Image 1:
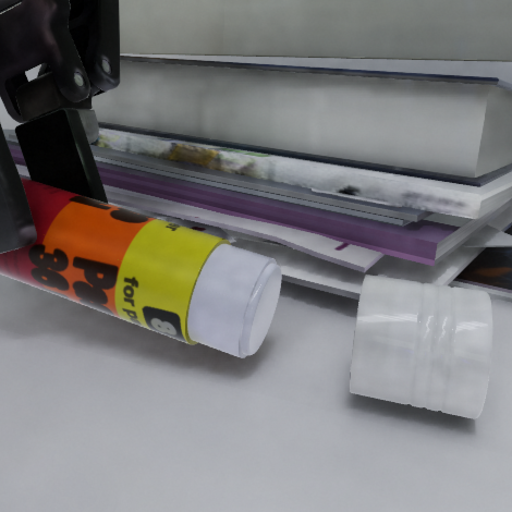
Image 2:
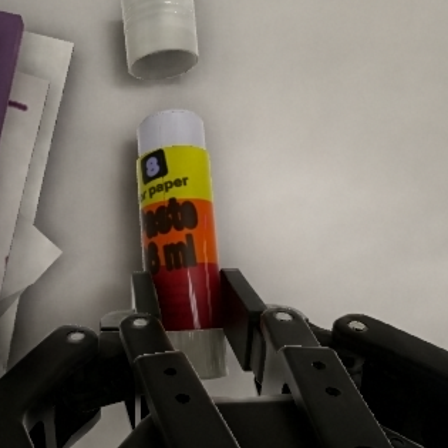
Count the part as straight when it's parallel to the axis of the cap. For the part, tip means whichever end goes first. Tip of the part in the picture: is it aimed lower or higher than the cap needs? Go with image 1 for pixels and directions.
lower
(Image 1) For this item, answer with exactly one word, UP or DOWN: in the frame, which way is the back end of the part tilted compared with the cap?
UP
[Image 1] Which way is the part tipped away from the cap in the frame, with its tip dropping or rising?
dropping
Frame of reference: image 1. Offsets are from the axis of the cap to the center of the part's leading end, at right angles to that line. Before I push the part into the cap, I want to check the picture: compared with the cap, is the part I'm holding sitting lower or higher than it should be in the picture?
higher
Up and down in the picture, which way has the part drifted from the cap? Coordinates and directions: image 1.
Up
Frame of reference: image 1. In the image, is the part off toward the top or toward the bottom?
Top
